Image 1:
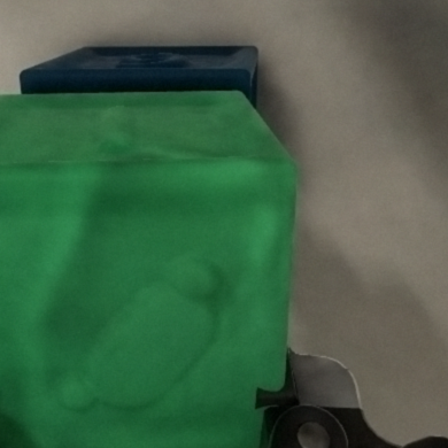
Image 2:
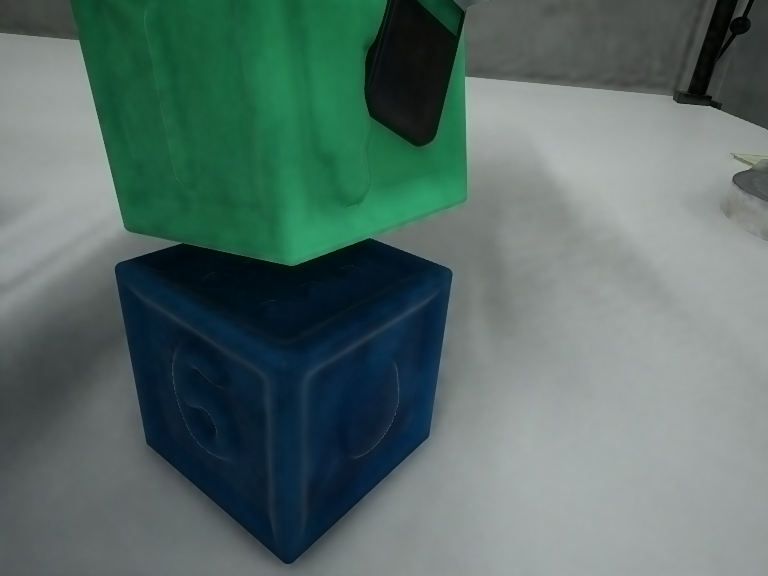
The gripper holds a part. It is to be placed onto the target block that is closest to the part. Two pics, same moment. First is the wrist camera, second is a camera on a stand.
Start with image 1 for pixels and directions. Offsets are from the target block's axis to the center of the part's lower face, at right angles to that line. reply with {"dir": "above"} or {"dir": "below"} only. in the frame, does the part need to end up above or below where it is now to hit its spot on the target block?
{"dir": "above"}
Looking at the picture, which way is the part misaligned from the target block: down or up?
Down
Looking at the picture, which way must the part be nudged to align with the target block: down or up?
Up
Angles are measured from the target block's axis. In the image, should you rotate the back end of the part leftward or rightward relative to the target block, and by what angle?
Leftward, 12°
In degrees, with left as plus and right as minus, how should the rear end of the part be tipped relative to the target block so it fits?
+12°
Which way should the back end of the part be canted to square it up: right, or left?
It should be canted left.
